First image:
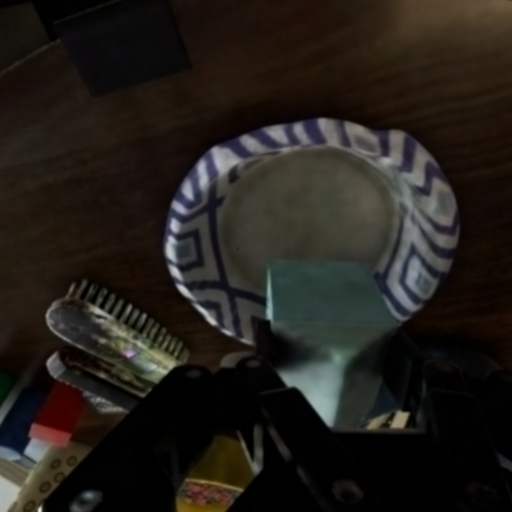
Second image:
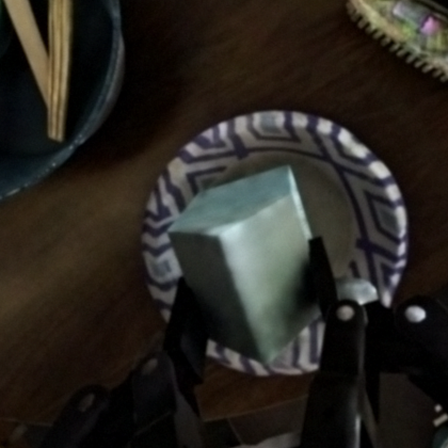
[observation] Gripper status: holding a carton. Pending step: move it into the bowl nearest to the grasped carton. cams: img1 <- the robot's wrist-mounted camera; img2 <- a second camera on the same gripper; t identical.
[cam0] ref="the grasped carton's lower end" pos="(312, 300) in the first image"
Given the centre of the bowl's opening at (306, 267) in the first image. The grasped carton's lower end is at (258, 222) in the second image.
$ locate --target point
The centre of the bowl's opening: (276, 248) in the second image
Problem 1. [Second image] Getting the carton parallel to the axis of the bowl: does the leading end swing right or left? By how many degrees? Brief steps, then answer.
Leading end at (258, 222)
50 mm back along its center line: (250, 266)
If it were straight, that would be at (254, 245)
The difference has a component of 4.1 px left
At about 2.5 px/mm, that's 4.1 / 2.5 = 1.6 mm
Its tail end leans asin(1.6 / 50) = 2° that way, so its leading end points right
Answer: Left, 2 degrees
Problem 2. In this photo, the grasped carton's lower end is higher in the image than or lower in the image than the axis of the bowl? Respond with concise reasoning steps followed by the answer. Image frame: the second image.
Leading end at (258, 222), bowl at (276, 248)
Gap along the axis ≈ 6.1 mm
Pushed straight in, it lands at (259, 220)
Its miss has a component of 28.2 px up in the image
Scale that way ≈ 1.79 px/mm
Offset = 28.2 / 1.79 = 15.8 mm
Answer: Higher
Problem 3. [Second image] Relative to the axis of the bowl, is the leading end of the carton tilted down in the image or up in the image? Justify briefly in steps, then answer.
Leading end at (258, 222)
50 mm back along its center line: (250, 266)
If it were straight, that would be at (254, 245)
The difference has a component of 21.5 px down in the image
At about 2.46 px/mm, that's 21.5 / 2.46 = 8.7 mm
Its tail end leans asin(8.7 / 50) = 10° that way, so its leading end points up in the image
Answer: Up
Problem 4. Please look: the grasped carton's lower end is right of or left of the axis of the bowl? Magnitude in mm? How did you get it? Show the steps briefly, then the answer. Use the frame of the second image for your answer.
Leading end at (258, 222), bowl at (276, 248)
Gap along the axis ≈ 6.1 mm
Pushed straight in, it lands at (259, 220)
Its miss has a component of 17.7 px left
Scale that way ≈ 1.81 px/mm
Offset = 17.7 / 1.81 = 9.8 mm
Answer: Left, 9.8 mm
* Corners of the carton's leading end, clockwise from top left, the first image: (268, 258), (365, 260), (349, 337), (265, 336)
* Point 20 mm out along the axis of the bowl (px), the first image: (307, 292)
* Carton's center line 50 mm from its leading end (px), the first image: (325, 364)
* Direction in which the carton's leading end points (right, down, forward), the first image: [-0.04, -0.59, 0.80]
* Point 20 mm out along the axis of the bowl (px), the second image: (277, 258)
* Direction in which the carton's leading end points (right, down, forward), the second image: [0.00, -0.23, 0.97]
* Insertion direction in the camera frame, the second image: [-0.03, -0.06, 1.00]
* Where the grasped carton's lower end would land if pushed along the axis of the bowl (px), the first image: (312, 293)
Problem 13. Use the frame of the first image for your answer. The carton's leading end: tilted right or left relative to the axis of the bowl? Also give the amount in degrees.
Left, 6 degrees
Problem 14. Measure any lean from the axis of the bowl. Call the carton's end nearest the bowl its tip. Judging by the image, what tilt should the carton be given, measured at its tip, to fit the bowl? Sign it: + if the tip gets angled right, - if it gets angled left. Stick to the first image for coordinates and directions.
6°
